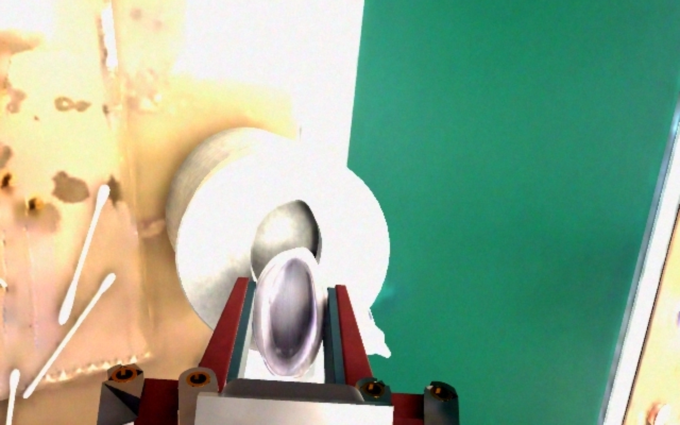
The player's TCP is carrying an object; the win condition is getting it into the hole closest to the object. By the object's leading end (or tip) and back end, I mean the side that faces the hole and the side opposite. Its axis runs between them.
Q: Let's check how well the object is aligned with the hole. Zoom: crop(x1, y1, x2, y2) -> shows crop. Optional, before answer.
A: crop(150, 50, 510, 410)
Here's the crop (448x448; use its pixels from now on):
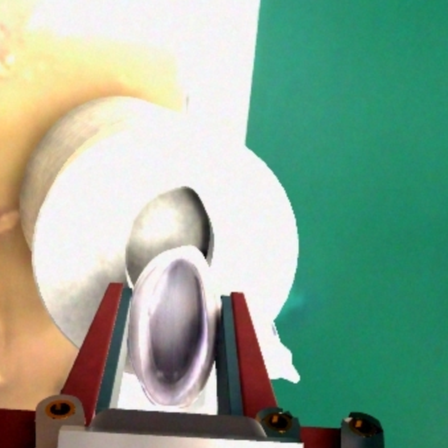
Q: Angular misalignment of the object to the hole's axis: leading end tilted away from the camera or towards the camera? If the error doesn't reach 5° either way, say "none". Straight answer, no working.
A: away
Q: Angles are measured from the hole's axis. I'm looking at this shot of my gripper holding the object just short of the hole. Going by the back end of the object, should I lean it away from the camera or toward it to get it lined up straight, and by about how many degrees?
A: Away from the camera, 7.5°
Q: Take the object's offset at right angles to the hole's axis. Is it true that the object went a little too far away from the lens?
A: Yes
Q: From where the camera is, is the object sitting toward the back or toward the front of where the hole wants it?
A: back
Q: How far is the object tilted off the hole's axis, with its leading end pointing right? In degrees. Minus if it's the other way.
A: 3.8
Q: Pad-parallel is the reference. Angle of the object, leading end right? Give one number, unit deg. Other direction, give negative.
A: 0.1
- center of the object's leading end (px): (174, 315)
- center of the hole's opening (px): (169, 256)
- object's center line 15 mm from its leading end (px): (174, 330)
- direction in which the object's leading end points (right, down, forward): [-0.08, -0.11, 0.99]
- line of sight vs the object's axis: 16.3°
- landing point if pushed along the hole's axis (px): (172, 303)
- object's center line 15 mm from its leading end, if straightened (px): (178, 335)
